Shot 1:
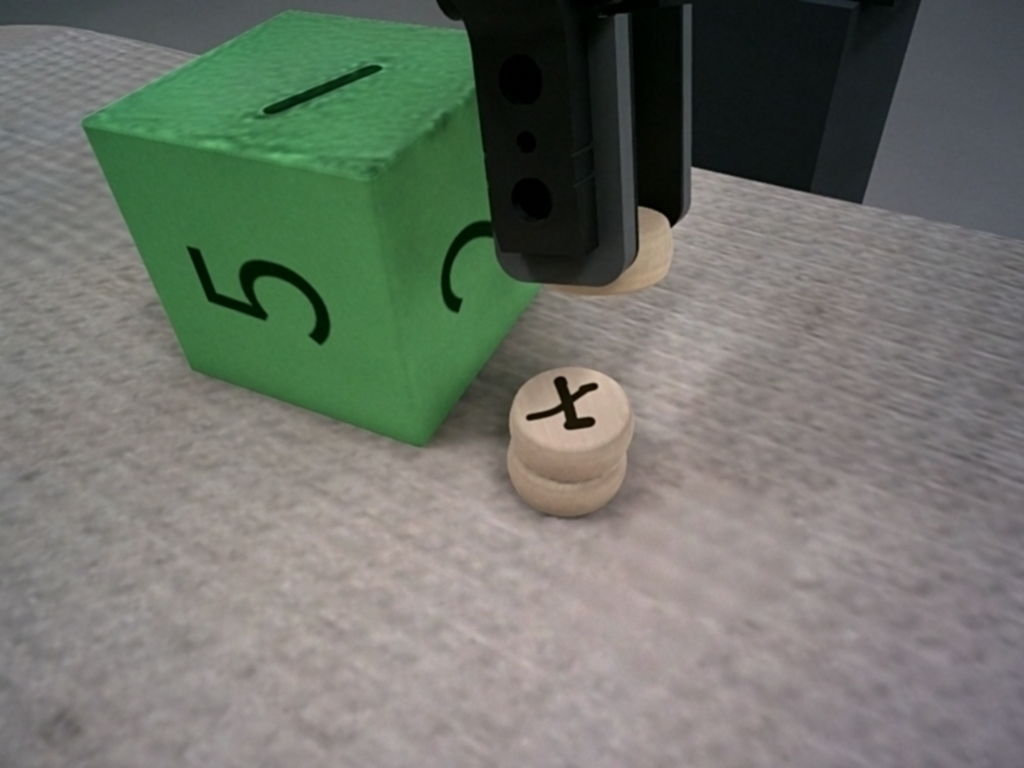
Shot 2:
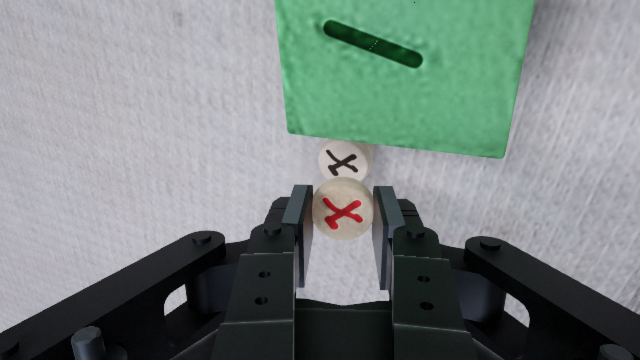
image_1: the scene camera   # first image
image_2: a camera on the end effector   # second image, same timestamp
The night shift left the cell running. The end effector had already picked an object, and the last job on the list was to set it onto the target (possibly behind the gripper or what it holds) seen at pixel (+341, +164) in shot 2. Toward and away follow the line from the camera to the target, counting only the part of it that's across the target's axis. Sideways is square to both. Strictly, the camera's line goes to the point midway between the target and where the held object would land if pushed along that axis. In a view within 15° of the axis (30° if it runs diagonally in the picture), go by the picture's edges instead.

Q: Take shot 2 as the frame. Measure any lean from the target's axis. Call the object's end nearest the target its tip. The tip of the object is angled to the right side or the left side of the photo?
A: It is angled to the left side.
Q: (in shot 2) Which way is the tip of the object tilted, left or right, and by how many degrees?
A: Left, 10 degrees
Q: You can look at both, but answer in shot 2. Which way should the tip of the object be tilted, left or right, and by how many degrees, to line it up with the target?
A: Right, 10 degrees
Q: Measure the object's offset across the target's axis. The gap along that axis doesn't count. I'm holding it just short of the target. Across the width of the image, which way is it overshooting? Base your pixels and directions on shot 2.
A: To the right.
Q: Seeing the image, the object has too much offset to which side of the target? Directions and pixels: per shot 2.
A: The right
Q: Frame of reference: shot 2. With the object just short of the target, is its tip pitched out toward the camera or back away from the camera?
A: Back away from the camera
